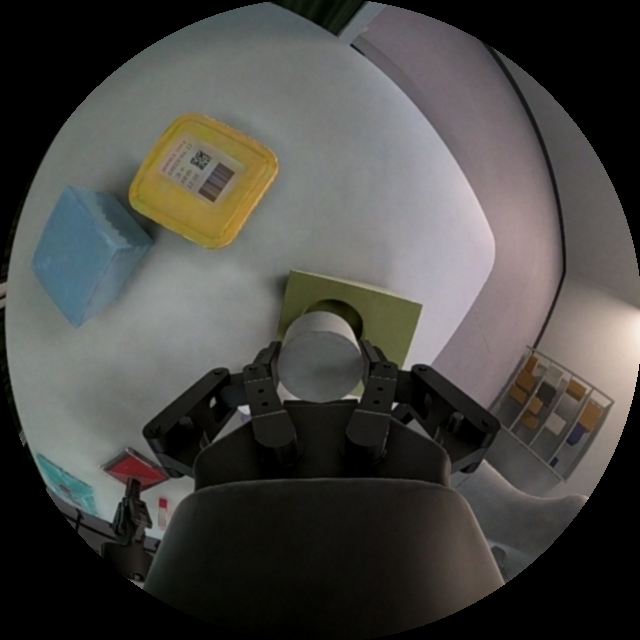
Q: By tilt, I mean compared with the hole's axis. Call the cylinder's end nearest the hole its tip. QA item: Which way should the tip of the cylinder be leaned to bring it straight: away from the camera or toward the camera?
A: The tip should be leaned 6° away from the camera.

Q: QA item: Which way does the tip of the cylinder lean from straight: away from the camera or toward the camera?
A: The tip leans 6° toward the camera.

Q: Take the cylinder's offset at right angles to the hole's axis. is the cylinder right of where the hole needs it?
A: no

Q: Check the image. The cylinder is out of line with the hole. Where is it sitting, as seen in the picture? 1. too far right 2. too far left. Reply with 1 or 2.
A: 2

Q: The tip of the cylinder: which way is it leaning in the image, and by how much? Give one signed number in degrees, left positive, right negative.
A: 8°

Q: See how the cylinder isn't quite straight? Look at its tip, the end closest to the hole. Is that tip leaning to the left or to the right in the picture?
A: Left

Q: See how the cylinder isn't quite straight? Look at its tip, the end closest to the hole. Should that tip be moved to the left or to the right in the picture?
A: Right

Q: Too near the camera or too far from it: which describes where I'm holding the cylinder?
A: Too far from it.

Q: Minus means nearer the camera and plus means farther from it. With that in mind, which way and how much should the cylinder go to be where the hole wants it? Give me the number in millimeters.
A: -8.7 mm

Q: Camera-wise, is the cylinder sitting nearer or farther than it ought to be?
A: farther
